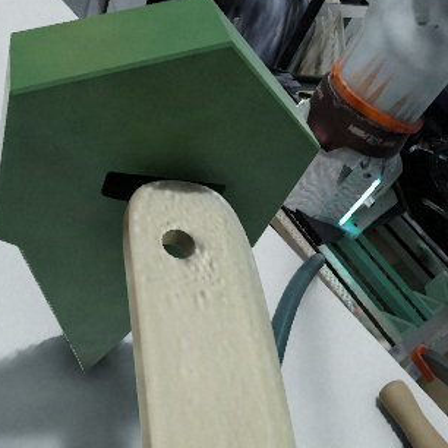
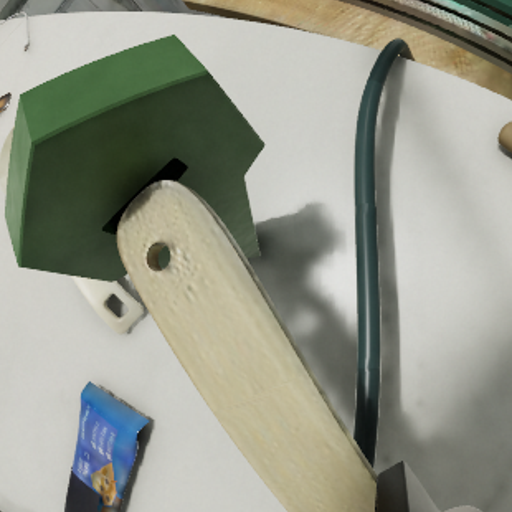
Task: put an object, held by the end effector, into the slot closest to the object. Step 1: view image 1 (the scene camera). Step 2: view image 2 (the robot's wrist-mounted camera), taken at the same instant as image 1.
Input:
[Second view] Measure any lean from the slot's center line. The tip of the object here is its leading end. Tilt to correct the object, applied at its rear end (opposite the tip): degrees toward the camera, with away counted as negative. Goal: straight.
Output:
6°
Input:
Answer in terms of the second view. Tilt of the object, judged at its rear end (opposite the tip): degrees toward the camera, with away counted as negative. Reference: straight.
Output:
-6°
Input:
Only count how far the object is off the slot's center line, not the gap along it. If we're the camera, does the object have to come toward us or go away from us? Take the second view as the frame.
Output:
away from us
